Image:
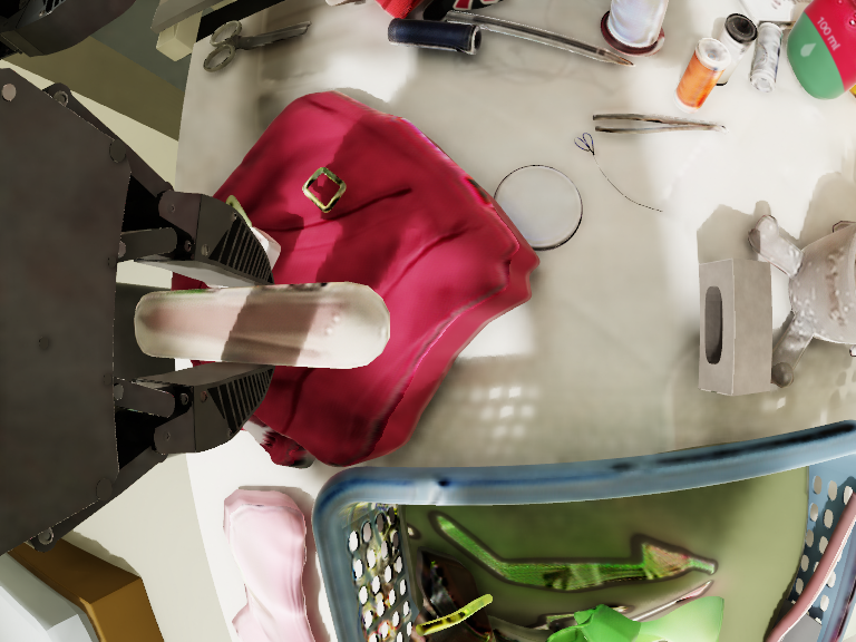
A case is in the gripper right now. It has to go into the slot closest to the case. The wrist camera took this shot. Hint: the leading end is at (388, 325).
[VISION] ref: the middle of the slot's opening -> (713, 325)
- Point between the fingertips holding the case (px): (250, 325)
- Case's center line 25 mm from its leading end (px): (329, 325)
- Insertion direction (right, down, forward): [1.00, 0.00, 0.09]
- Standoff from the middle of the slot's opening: 150.1 mm
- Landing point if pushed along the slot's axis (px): (710, 324)

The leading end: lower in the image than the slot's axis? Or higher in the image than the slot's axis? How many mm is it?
Higher, 0.5 mm

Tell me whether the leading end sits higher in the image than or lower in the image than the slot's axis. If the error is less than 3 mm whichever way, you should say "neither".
neither

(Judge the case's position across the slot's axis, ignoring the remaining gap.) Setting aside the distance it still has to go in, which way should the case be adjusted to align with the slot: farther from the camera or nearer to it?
Nearer

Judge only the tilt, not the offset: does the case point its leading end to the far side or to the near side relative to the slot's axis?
Near side

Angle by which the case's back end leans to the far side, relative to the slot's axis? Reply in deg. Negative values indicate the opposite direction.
20
